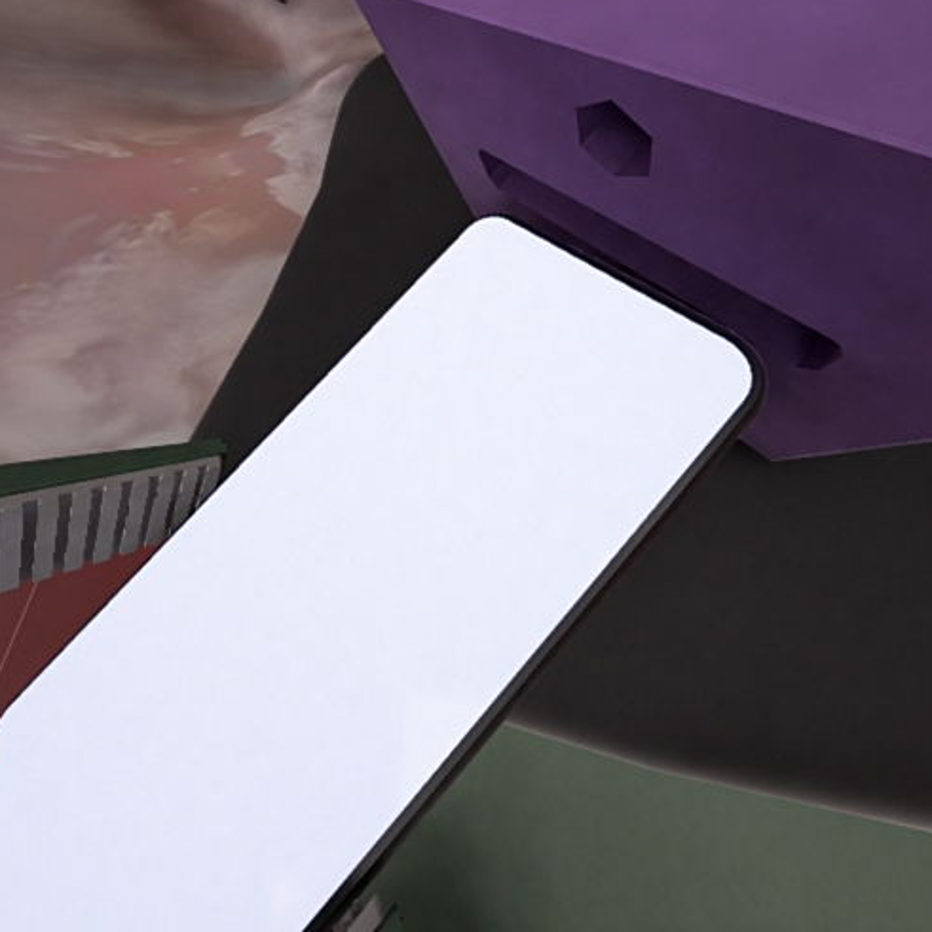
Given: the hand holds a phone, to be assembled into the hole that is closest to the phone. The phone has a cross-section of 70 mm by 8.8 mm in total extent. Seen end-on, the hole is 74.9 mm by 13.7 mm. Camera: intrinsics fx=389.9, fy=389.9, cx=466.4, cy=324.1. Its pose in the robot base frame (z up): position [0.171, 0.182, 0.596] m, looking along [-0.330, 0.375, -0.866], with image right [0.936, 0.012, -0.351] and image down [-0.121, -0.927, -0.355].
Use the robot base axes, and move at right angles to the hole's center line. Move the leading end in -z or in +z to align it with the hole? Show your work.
Move right ≈ -2.8 mm, along [0.65, -0.67, -0.36]
Move away from the camera ≈ -6.7 mm, along [-0.25, 0.26, -0.93]
z: -2.8 × -0.36 + -6.7 × -0.93 = 7.2 mm
=> +z

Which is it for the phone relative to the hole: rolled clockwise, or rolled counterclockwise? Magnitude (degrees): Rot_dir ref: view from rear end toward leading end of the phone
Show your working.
Across its leading end, its midline runs from (506, 216) to (760, 353)
Matched to the hole, that would run from (503, 209) to (756, 358)
So it's rolled about 5° counterclockwise
=> counterclockwise, 5°

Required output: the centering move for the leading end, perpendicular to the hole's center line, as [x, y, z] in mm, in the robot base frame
[-0.1, 0.1, 7.3]

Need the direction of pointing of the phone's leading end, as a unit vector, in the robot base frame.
[0.70, 0.72, -0.05]

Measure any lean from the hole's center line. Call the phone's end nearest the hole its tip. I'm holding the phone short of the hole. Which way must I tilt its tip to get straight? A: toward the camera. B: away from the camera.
A

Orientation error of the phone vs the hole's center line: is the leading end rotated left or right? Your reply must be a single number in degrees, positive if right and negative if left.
0

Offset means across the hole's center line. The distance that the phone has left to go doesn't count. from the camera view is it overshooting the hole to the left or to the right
to the right

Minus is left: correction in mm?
-2.8 mm

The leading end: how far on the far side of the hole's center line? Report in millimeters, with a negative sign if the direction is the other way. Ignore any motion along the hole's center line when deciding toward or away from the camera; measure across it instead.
6.7

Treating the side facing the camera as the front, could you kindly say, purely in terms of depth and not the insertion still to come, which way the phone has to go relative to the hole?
Toward the front

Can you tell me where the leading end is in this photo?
(607, 270)

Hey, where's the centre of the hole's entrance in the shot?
(614, 241)

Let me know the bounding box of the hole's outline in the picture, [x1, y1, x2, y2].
[474, 145, 853, 375]

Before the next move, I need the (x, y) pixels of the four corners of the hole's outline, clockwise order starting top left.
(474, 145), (853, 350), (809, 375), (492, 185)

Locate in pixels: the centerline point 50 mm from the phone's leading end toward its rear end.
(442, 451)

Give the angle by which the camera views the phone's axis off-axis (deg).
66°

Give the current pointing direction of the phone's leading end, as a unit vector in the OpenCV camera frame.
[0.68, -0.73, 0.08]

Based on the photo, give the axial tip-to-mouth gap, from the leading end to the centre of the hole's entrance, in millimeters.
2.8 mm

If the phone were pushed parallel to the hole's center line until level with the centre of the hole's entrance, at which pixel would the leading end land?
(615, 260)
